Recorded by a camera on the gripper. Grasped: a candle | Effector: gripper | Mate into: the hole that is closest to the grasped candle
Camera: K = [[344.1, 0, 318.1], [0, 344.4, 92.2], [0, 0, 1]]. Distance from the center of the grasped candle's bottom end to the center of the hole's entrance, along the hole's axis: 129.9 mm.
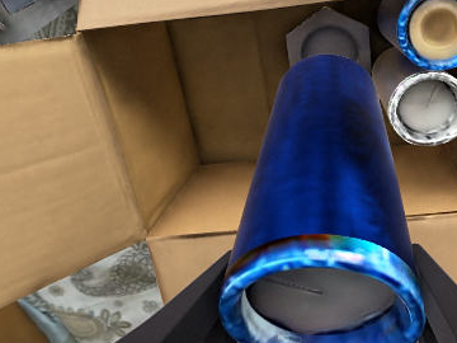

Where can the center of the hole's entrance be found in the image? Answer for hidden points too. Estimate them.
[329, 55]
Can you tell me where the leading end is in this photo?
[327, 98]
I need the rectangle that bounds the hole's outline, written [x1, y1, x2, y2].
[299, 24, 359, 84]
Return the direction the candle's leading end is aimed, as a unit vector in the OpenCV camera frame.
[0.03, -0.49, 0.87]
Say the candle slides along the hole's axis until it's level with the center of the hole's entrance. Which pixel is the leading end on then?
[329, 54]
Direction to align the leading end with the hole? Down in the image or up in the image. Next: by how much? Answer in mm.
0.9 mm down
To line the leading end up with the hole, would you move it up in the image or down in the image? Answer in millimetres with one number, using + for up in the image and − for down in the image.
-0.9
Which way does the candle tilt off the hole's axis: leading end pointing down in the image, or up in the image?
up
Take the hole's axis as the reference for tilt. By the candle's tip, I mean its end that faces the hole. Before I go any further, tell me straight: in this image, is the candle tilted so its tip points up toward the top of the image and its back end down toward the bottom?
Yes
